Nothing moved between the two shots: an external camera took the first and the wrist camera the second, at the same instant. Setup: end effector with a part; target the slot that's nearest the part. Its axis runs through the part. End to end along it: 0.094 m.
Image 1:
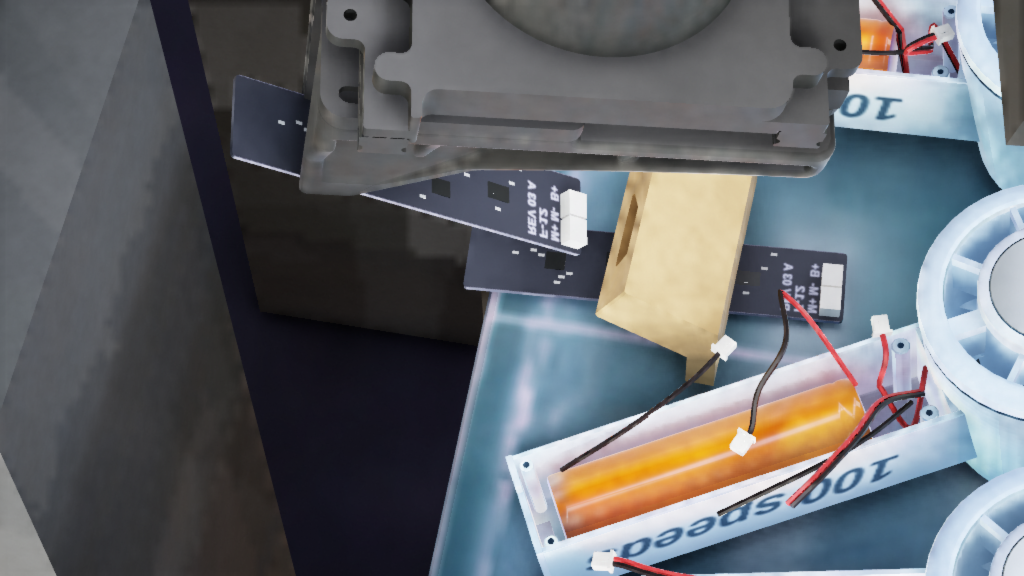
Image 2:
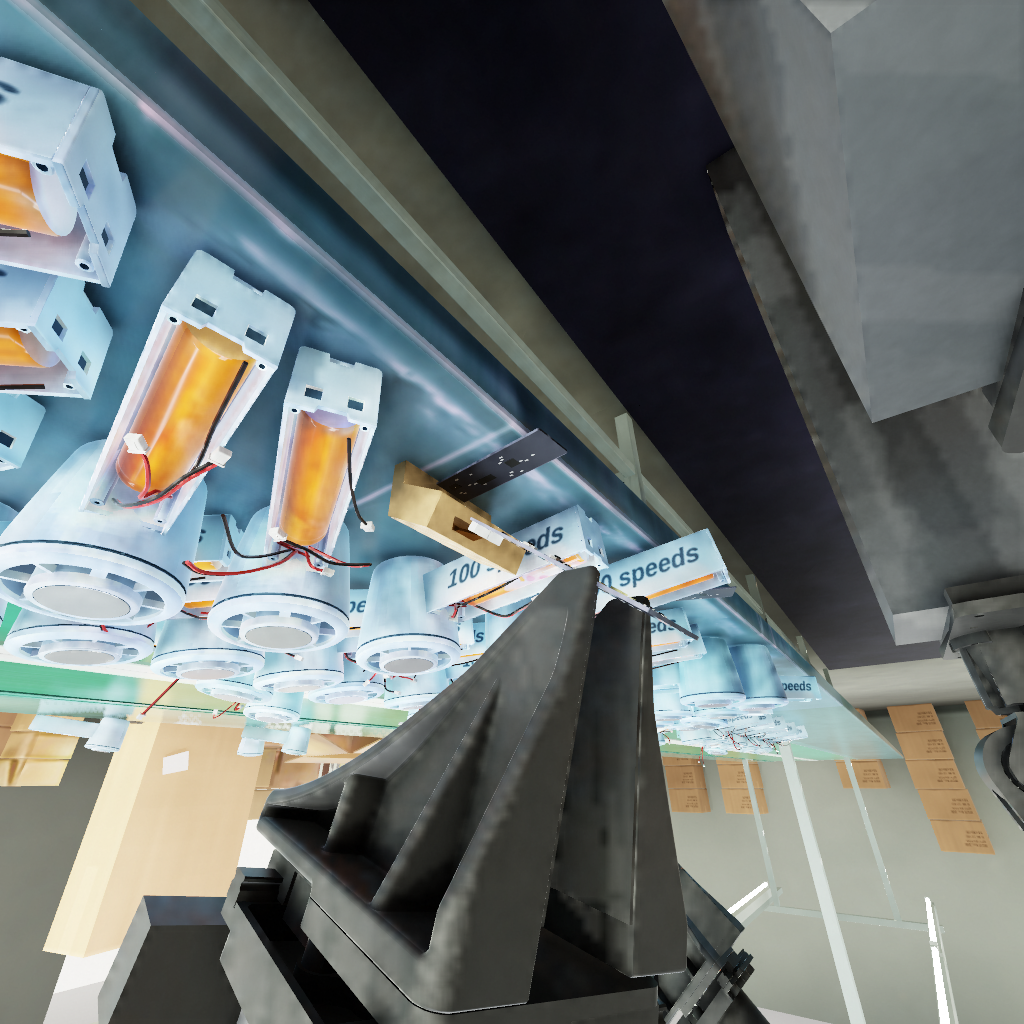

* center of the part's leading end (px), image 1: (584,215)
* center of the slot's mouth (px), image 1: (629,226)
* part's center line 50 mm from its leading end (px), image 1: (407,162)
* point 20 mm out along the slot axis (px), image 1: (555,192)
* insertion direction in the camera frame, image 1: [0.87, 0.39, 0.28]
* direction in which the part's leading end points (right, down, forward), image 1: [0.81, 0.22, 0.54]
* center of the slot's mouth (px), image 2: (469,531)
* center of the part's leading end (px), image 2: (486,532)
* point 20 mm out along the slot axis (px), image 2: (504,540)
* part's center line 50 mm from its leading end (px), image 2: (559,572)
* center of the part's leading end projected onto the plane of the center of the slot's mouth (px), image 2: (467,527)
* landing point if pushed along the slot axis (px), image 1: (625,234)
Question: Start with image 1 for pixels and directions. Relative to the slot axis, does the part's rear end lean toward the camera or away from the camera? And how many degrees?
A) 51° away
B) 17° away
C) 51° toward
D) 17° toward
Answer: D
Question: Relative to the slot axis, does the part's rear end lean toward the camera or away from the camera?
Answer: toward
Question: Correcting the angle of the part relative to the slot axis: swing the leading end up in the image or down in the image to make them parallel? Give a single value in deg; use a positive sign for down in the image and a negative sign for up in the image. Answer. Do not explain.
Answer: +7
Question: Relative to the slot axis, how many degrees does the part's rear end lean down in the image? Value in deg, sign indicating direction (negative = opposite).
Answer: +7
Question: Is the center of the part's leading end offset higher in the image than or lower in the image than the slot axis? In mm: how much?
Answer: lower, 2 mm
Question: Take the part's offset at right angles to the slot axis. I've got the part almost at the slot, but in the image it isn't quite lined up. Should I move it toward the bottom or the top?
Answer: top
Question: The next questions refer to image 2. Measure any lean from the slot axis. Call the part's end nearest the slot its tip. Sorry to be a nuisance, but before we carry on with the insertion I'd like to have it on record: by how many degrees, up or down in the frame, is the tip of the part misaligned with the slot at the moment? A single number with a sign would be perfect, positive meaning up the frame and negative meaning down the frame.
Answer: +7°
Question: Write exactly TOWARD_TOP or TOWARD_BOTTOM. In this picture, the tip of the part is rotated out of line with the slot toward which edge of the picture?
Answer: TOWARD_TOP
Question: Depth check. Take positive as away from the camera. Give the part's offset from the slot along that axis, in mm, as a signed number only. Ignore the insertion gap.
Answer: -1
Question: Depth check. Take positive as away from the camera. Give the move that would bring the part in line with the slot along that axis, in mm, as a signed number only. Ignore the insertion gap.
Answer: +1
